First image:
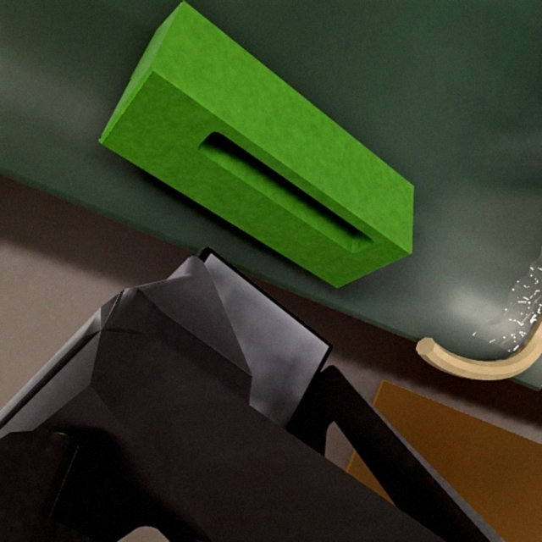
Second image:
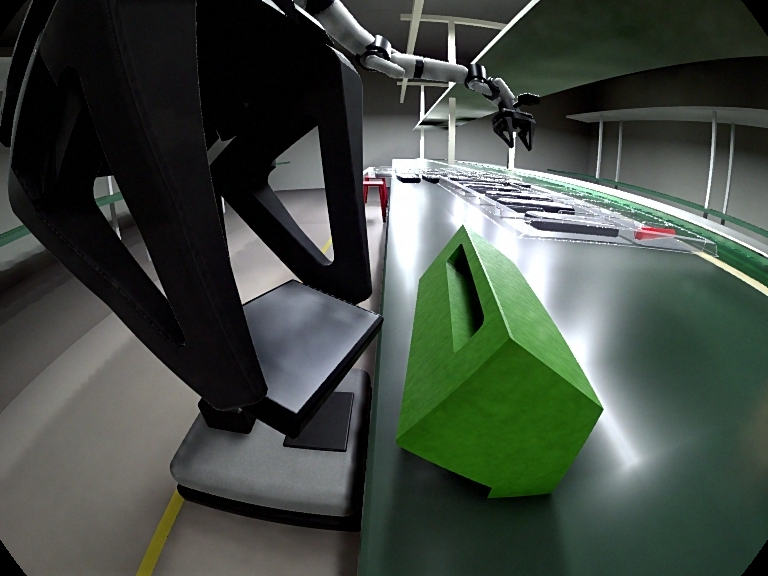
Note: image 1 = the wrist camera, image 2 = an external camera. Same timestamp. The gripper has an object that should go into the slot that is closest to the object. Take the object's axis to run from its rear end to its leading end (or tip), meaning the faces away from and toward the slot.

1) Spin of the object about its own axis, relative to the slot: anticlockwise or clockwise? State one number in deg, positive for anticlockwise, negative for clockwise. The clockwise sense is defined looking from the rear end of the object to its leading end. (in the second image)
+1

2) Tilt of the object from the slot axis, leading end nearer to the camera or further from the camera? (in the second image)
nearer

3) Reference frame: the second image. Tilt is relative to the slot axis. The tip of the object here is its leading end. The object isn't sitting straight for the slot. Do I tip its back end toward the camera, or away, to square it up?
Toward

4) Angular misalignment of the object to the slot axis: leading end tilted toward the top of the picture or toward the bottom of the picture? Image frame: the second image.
up

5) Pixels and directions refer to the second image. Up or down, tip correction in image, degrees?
Down 12°

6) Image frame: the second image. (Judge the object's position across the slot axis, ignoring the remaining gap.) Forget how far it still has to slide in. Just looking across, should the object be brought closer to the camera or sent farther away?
farther away

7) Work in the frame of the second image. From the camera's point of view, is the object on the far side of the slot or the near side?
The near side

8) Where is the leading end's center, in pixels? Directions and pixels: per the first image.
(271, 298)

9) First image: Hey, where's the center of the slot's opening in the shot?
(292, 198)

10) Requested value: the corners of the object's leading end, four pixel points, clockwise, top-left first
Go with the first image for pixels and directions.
(201, 247), (208, 244), (335, 345), (325, 345)

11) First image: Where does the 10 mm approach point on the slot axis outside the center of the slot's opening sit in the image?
(286, 228)

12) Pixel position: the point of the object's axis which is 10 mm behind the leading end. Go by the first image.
(254, 326)

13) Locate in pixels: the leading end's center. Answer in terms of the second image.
(351, 365)

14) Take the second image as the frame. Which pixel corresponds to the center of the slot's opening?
(459, 282)

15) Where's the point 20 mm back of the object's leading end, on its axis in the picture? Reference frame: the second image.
(281, 332)

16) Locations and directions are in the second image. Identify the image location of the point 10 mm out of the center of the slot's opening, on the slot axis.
(428, 259)

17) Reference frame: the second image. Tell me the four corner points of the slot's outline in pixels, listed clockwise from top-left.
(461, 242), (485, 322), (453, 355), (445, 262)

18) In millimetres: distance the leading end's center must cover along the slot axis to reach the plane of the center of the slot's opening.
11.8 mm

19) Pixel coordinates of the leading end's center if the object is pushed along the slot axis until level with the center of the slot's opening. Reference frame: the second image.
(391, 389)

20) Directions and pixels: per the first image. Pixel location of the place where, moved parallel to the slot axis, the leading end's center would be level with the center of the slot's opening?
(277, 266)
